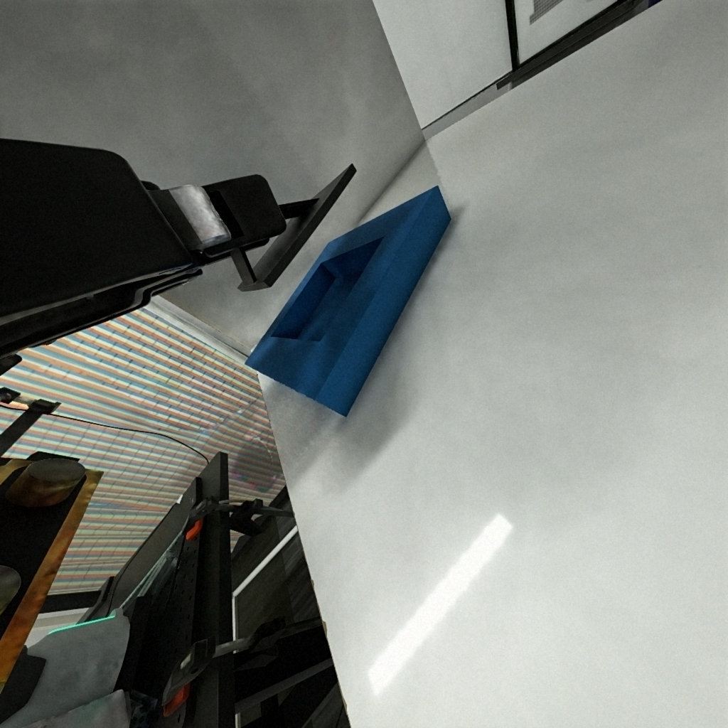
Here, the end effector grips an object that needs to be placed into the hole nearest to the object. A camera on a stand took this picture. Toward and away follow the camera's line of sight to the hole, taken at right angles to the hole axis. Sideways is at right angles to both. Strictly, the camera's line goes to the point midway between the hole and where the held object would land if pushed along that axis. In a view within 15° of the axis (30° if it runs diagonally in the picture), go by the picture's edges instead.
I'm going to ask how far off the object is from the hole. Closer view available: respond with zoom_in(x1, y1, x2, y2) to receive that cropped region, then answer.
zoom_in(210, 130, 470, 390)
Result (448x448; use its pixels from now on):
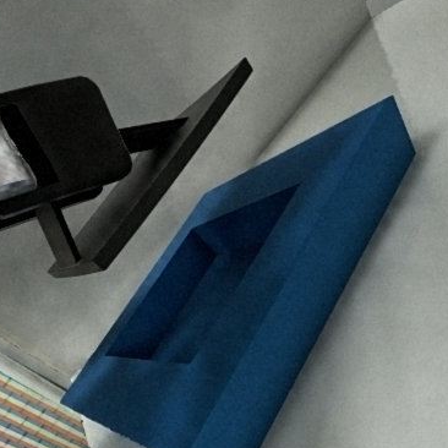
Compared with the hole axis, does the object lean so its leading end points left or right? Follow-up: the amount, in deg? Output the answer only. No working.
Right, 1°
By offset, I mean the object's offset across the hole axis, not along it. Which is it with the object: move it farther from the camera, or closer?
Move it closer to the camera, 4.4 mm.
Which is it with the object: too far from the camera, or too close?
Too far from the camera, 4.4 mm.
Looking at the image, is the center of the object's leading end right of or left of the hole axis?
Right
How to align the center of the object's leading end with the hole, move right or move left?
Left
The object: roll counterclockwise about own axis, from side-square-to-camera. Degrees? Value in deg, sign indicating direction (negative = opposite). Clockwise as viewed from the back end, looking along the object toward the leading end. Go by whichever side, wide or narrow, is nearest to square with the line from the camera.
+23
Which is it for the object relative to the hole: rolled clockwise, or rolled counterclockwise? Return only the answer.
Clockwise
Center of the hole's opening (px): (191, 279)
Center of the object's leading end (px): (141, 194)
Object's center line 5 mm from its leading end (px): (128, 180)
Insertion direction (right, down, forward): [0.60, 0.51, 0.62]
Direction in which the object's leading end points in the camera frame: [0.61, 0.49, 0.62]
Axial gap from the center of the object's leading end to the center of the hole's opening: 28.2 mm
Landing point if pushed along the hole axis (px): (204, 259)
